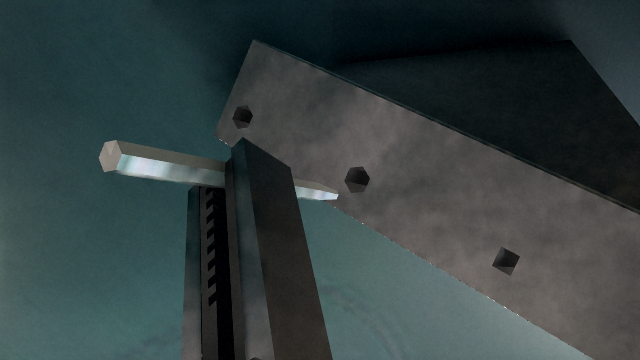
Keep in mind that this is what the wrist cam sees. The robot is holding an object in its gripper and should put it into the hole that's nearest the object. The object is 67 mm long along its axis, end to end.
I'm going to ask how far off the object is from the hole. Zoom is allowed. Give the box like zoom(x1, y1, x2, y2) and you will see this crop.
zoom(270, 150, 390, 270)
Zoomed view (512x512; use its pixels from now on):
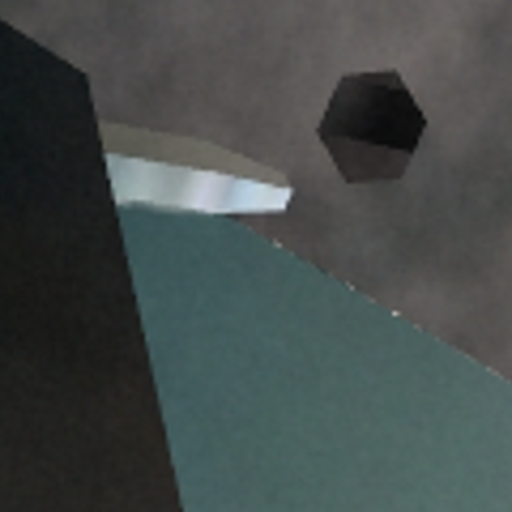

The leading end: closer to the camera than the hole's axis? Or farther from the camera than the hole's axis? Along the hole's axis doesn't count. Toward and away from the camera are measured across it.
Farther

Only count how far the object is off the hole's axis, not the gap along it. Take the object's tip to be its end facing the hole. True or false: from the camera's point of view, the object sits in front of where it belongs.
False
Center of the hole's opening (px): [371, 126]
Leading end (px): [275, 192]
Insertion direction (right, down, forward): [0.57, 0.12, 0.81]
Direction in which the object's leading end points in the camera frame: [0.57, 0.12, 0.81]
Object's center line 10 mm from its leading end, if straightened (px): [171, 173]
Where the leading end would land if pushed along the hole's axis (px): [330, 203]
